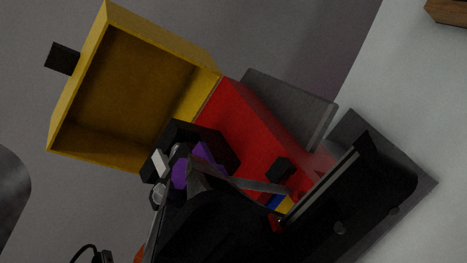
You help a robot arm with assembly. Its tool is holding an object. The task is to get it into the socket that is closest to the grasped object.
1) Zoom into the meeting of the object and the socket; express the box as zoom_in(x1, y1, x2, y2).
zoom_in(230, 150, 330, 250)
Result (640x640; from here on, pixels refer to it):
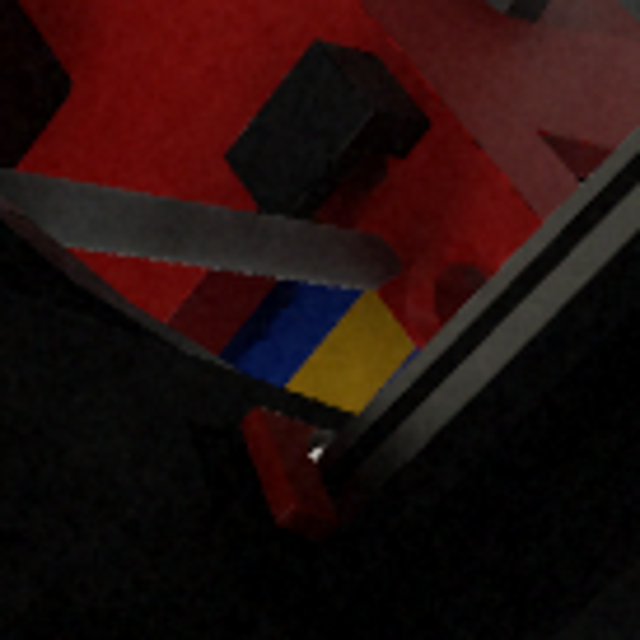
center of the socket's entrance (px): (450, 295)
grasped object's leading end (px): (395, 266)
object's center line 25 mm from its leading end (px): (246, 242)
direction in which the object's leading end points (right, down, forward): [0.71, 0.21, 0.68]
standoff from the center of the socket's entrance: 1 mm
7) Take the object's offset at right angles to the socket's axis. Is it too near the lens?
No
